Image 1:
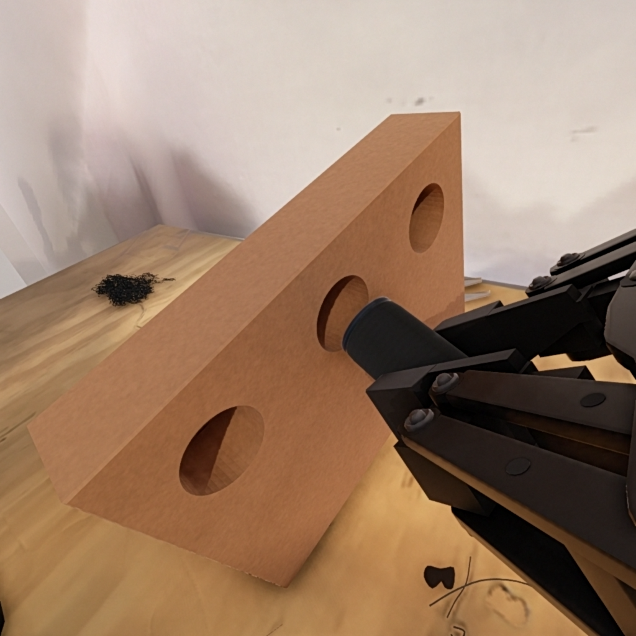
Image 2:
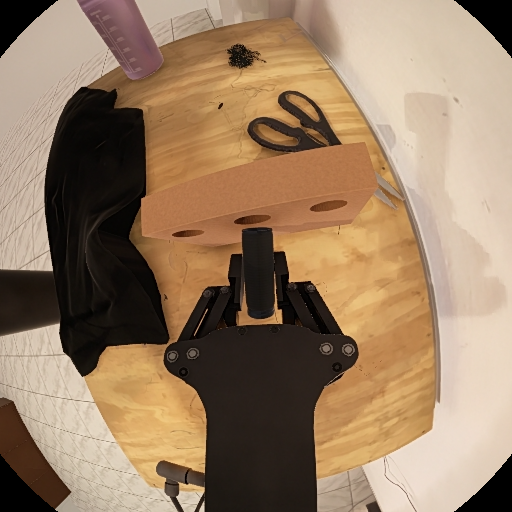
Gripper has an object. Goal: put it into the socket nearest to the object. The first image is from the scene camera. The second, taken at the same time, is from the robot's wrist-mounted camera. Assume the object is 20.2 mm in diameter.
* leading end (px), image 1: x=365, y=324
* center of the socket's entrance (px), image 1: x=344, y=314
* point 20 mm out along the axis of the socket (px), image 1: x=404, y=338
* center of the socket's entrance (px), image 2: x=252, y=219
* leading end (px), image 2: x=257, y=229
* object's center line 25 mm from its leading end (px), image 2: x=258, y=267
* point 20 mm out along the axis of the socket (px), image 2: x=256, y=251
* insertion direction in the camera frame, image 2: [-0.13, -0.99, 0.07]
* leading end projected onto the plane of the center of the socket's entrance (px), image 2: x=255, y=220
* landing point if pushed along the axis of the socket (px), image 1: x=349, y=317
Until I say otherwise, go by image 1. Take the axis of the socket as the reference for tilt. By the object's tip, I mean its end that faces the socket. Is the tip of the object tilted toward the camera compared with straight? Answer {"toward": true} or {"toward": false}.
{"toward": true}
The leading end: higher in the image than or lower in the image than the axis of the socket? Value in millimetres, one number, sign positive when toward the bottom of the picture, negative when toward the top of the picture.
0.3
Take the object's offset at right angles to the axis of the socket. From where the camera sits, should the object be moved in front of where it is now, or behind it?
in front
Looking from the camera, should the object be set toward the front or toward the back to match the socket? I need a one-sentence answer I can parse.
It should be set toward the front.
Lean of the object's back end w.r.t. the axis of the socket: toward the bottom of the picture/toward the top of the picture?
down
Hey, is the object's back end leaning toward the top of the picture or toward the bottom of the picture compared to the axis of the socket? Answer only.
down
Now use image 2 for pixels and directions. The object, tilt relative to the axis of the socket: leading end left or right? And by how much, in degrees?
right, 5 degrees
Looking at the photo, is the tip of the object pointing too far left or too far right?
It's pointing too far right.
